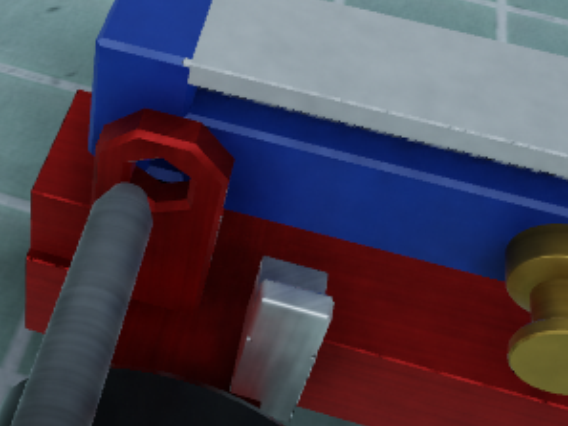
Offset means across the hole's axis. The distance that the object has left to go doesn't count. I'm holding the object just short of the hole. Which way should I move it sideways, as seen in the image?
Right.
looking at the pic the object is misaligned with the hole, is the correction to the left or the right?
to the right
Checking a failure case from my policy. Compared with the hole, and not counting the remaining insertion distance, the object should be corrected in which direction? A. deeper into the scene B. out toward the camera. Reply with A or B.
A
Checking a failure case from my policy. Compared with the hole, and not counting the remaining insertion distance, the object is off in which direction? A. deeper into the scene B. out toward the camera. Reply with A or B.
B
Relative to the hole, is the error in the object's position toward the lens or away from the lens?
Toward the lens
